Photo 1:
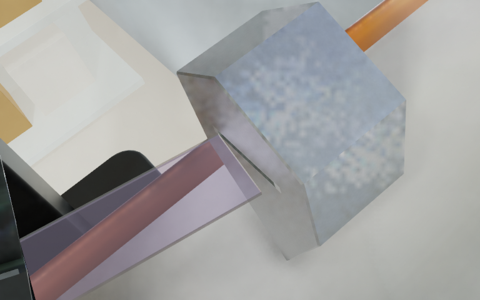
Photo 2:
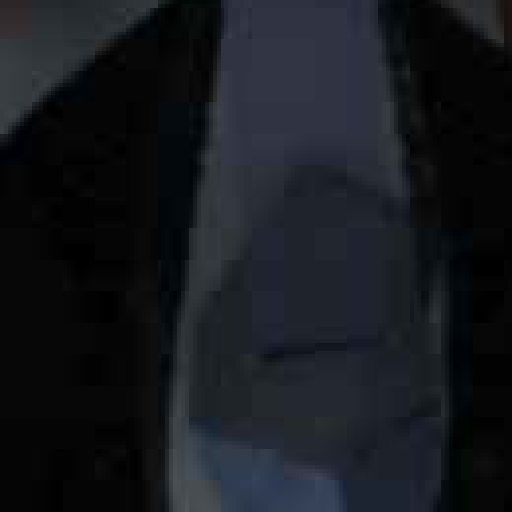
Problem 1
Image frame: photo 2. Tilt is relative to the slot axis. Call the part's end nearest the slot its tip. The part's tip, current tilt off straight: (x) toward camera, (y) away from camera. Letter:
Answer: y

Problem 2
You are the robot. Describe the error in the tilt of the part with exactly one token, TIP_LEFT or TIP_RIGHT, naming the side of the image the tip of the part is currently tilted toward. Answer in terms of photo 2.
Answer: TIP_LEFT
